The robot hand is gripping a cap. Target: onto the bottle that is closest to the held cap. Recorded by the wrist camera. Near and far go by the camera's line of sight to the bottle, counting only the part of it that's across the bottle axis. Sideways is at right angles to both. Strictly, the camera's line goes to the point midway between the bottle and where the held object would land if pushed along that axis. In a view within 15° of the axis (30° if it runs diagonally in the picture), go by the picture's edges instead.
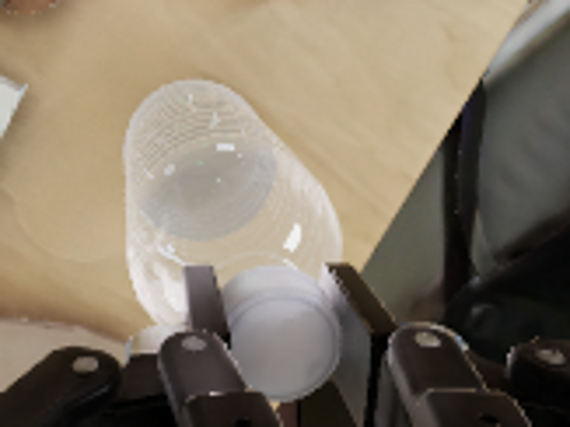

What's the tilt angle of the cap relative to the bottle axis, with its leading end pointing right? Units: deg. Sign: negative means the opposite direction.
0.7
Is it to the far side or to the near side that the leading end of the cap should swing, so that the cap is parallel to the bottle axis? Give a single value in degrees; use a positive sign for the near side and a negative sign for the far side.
0.8
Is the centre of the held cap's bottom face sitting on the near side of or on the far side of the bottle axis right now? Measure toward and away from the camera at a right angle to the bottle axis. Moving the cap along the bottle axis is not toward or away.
near side
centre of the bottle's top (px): (254, 305)
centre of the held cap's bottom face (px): (269, 323)
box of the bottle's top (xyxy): [198, 252, 309, 355]
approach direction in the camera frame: [-0.04, -0.31, 0.95]
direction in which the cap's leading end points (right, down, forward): [-0.02, -0.31, 0.95]
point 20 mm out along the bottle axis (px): (269, 343)
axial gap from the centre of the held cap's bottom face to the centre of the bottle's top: 14.2 mm
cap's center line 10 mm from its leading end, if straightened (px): (278, 344)
